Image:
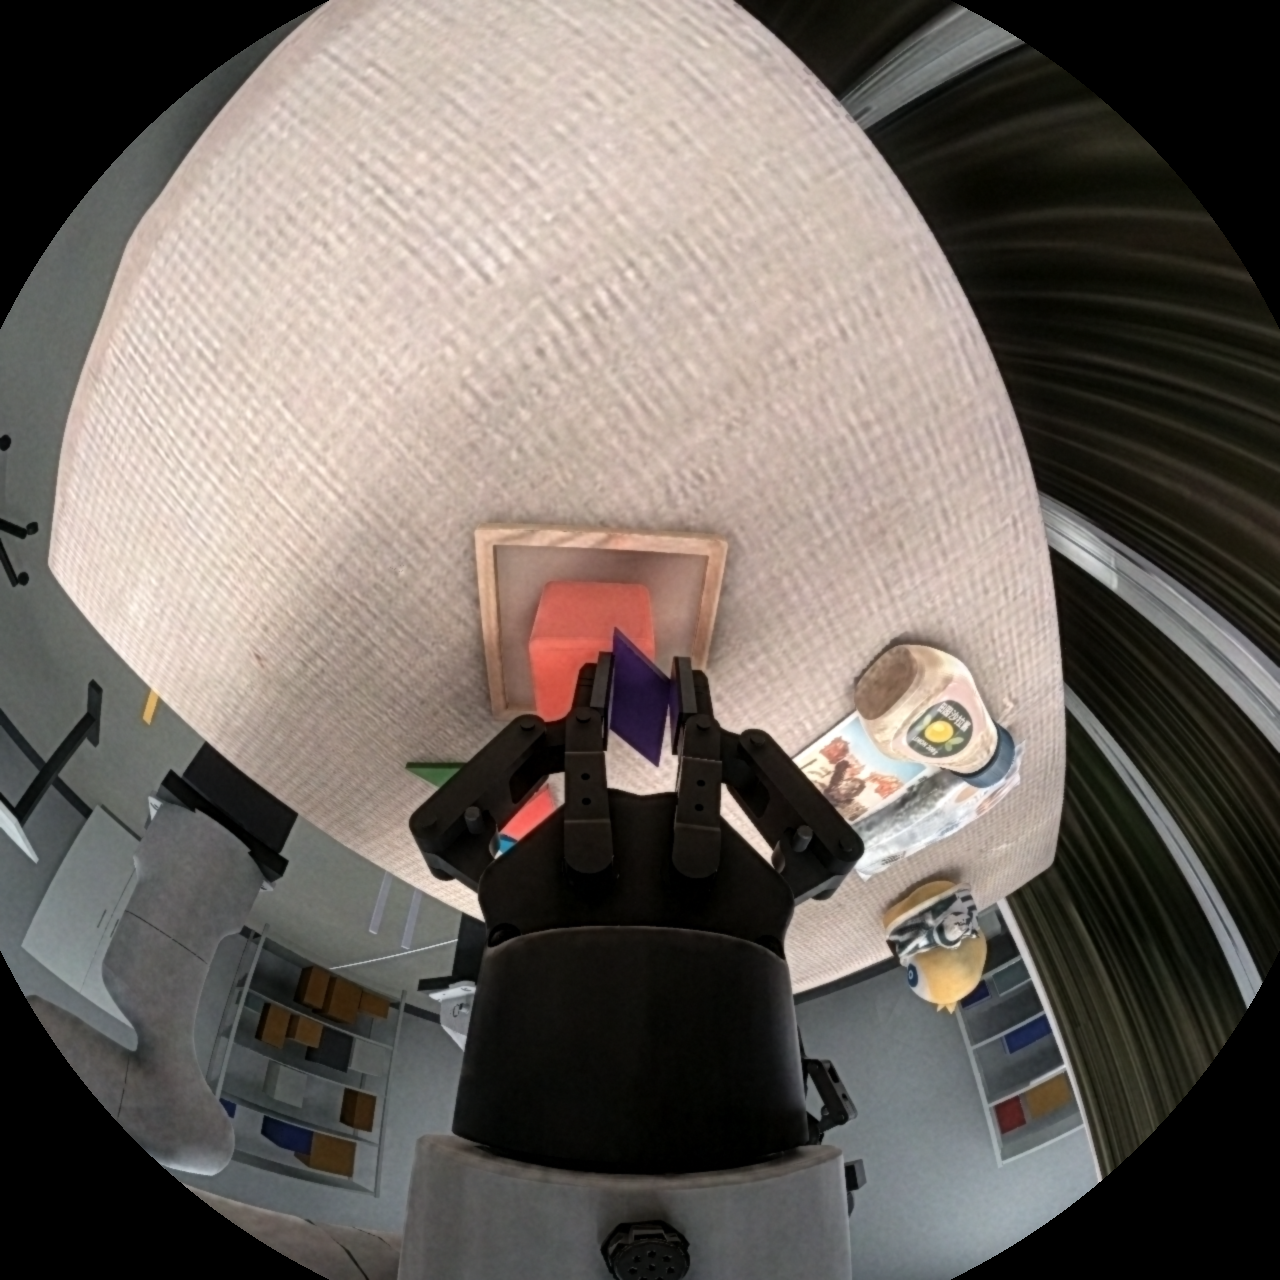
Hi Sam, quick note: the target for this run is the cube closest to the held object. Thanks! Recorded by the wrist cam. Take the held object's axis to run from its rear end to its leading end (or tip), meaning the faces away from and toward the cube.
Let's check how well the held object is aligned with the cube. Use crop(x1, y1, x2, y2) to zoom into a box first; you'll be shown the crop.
crop(500, 550, 870, 920)
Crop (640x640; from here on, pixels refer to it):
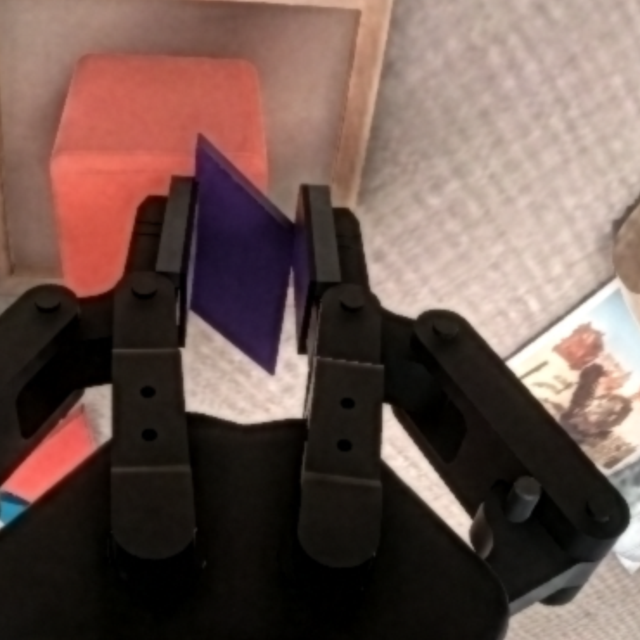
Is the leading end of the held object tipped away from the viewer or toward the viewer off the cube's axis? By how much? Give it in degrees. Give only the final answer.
0°
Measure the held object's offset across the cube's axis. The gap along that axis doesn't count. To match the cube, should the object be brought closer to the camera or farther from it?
Closer
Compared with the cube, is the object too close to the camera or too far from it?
Too far
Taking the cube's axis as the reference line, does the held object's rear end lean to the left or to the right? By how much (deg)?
3° left
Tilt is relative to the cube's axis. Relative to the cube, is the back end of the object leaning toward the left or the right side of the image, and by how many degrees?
Toward the left side, 3 degrees
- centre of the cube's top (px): (159, 244)
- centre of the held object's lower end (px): (240, 259)
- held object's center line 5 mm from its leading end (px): (239, 272)
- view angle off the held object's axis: 41°
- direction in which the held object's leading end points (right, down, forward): [0.01, -0.55, 0.83]
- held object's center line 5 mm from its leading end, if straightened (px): (240, 272)
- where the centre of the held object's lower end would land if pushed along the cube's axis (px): (239, 254)
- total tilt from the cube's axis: 3°
